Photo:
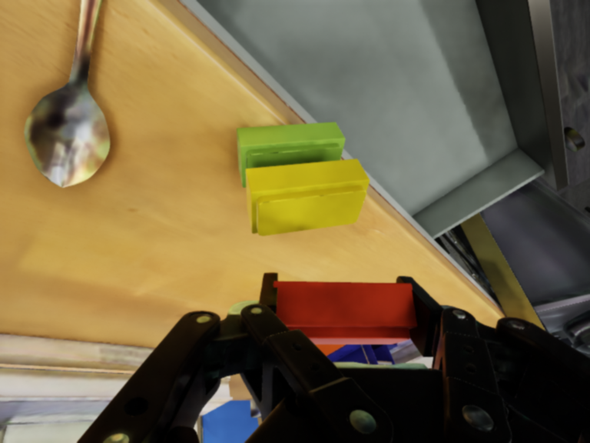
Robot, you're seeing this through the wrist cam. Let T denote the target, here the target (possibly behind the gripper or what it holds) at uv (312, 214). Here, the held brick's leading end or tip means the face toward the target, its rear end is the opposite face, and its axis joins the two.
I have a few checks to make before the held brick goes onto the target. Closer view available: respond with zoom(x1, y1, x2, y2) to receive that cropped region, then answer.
zoom(180, 80, 450, 350)
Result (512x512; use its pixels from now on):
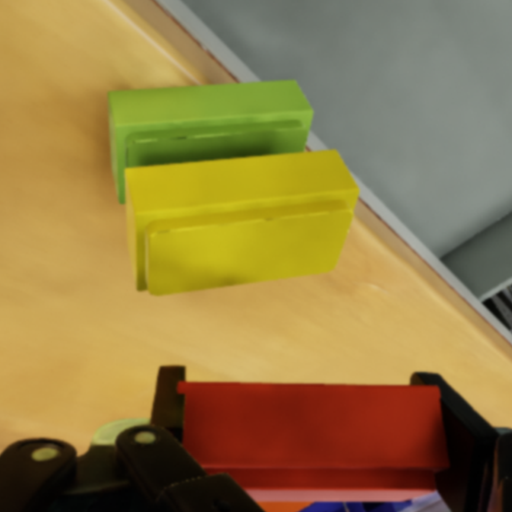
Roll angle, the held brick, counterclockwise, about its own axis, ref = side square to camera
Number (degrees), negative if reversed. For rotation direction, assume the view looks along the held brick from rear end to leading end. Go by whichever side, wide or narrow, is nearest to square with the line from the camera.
-12
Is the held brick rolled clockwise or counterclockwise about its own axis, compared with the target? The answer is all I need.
Counterclockwise
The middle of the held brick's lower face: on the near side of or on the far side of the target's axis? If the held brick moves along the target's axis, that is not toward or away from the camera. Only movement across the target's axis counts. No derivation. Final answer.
Far side
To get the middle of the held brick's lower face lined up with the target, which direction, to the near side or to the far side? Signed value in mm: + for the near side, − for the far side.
15.6
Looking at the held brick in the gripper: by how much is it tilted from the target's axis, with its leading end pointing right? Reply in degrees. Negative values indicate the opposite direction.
17
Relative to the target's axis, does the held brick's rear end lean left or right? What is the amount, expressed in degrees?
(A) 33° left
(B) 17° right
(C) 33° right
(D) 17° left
D
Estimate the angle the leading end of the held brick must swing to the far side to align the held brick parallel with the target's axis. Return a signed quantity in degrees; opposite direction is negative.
10
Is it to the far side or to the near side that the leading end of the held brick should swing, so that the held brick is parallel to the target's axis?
Far side
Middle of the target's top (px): (250, 254)
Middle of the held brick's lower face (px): (297, 399)
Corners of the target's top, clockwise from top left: (147, 232), (357, 208), (335, 272), (147, 298)
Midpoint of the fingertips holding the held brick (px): (291, 393)
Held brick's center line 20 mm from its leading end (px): (302, 479)
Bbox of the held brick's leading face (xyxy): [175, 380, 439, 415]
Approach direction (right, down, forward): [-0.24, -0.74, 0.63]
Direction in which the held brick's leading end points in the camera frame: [0.00, -0.89, 0.45]
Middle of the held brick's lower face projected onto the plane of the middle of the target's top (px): (256, 287)
